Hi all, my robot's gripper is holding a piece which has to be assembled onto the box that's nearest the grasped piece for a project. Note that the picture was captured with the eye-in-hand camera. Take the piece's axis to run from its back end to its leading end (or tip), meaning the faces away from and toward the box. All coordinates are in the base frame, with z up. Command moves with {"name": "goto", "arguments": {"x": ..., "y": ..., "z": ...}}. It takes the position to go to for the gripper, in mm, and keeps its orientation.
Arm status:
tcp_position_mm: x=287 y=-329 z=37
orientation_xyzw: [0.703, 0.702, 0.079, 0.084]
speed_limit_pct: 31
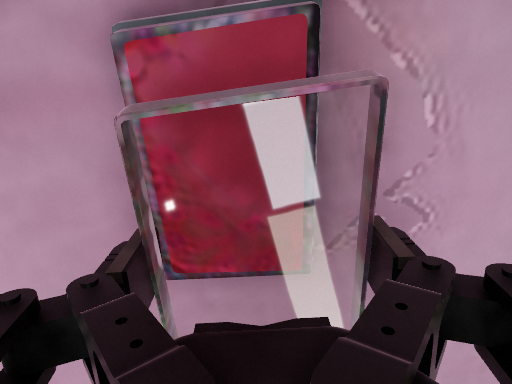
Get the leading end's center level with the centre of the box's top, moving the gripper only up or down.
{"name": "goto", "arguments": {"x": 287, "y": -329, "z": 7}}

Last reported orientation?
[0.703, 0.702, 0.079, 0.084]
